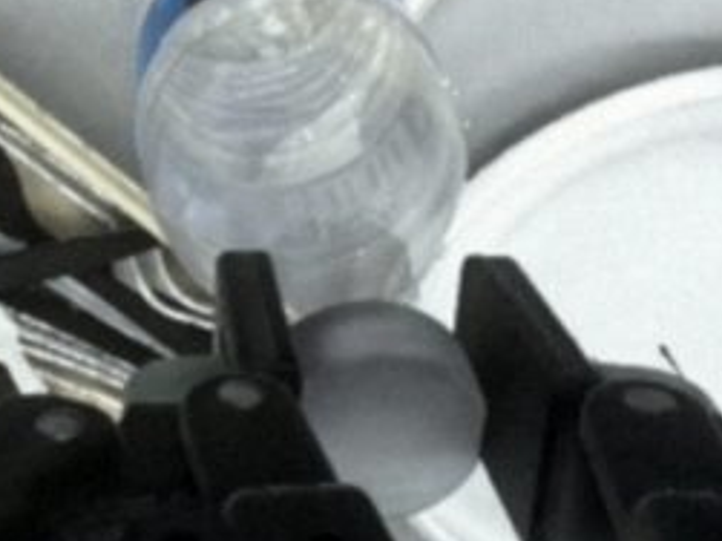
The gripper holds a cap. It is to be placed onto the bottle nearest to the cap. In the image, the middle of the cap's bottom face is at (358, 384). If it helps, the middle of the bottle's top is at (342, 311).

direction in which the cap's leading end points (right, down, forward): [0.00, -0.51, 0.86]
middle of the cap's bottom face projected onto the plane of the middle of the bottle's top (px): (329, 281)

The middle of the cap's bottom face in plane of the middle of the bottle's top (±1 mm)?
no

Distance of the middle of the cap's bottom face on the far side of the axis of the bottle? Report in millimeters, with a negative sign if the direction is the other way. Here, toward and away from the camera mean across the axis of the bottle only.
-6
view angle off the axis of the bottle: 36°
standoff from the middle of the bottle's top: 26 mm
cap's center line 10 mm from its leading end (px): (372, 434)
